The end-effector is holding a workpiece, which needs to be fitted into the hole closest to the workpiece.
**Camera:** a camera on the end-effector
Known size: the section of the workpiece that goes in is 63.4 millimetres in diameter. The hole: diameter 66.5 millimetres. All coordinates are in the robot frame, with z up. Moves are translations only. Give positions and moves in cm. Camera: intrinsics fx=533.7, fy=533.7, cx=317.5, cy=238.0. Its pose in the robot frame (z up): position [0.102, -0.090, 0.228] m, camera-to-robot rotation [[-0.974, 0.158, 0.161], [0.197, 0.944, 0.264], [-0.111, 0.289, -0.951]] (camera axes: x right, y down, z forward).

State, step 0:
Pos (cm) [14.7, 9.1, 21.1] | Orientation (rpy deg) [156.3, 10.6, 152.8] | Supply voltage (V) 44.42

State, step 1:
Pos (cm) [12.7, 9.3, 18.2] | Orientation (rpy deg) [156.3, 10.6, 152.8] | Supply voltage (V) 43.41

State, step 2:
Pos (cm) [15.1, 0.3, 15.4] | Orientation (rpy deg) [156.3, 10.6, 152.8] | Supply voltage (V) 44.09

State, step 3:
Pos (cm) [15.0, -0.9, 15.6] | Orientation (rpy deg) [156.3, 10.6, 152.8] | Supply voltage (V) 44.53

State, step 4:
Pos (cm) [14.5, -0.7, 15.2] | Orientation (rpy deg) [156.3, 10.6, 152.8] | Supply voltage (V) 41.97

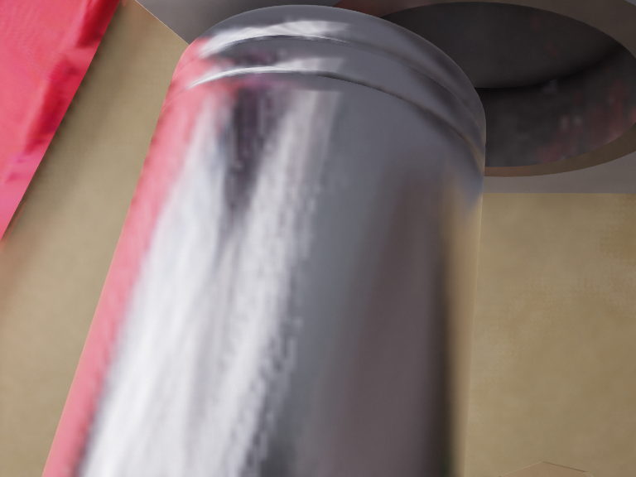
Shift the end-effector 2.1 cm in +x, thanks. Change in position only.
[2.1, 0.0, 0.0]
